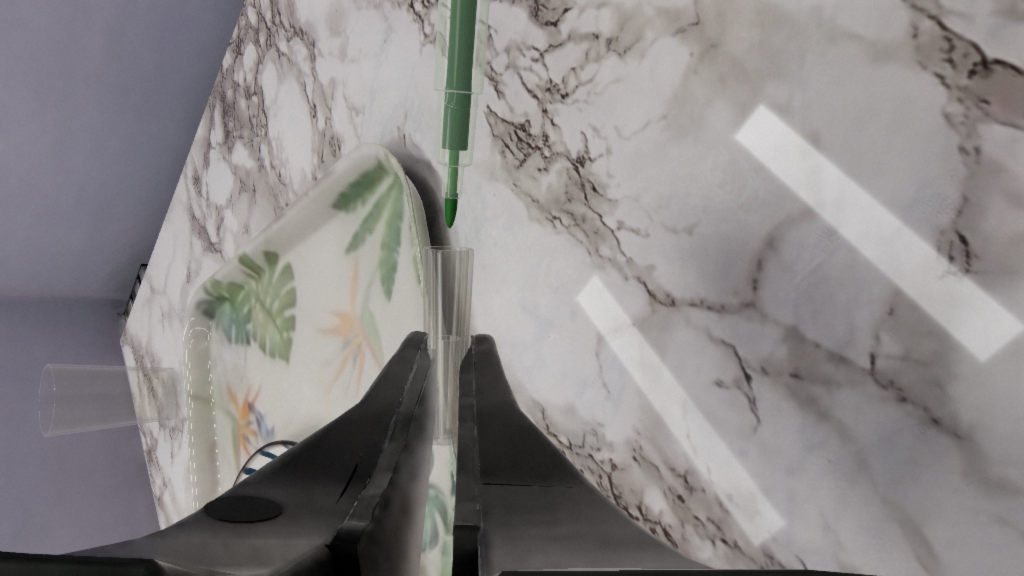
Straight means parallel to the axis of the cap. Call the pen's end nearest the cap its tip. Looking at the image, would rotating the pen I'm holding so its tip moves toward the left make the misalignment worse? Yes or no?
Yes
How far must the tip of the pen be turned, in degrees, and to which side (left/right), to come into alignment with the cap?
2 degrees, right
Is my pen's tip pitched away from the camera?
Yes.
